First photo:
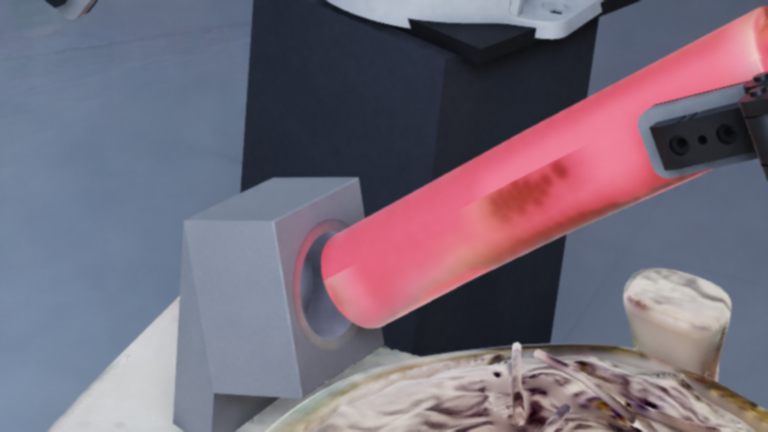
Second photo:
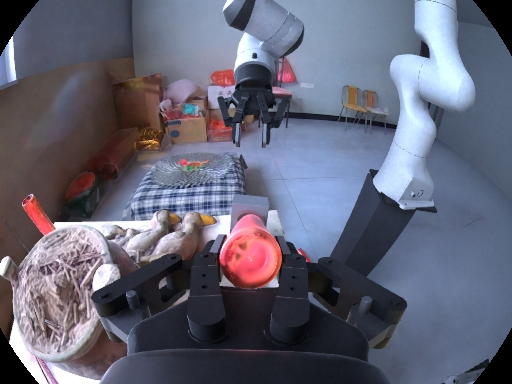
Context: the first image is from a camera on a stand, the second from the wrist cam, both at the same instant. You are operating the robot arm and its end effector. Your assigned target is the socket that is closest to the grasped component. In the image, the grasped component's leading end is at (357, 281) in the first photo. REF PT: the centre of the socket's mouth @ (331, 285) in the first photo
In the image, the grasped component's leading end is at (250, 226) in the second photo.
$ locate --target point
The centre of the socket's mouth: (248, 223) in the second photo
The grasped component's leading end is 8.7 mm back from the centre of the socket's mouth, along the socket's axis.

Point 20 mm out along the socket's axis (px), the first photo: (379, 286)
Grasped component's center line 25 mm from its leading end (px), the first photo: (407, 255)
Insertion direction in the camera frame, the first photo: [-0.84, -0.01, 0.54]
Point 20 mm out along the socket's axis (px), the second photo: (248, 230)
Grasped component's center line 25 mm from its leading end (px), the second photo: (251, 228)
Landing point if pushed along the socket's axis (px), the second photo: (251, 223)
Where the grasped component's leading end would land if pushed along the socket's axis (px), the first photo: (337, 281)

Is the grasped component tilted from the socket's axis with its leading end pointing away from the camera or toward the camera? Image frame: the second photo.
Away

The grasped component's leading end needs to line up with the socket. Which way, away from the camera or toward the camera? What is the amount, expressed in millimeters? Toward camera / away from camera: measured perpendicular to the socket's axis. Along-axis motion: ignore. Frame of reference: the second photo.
0.3 mm away

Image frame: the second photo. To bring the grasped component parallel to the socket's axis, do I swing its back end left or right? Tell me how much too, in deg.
0°

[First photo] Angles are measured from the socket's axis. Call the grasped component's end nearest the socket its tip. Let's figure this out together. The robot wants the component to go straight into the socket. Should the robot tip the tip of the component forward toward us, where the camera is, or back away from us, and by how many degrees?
Forward toward us, 10 degrees.

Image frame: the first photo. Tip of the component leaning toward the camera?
No
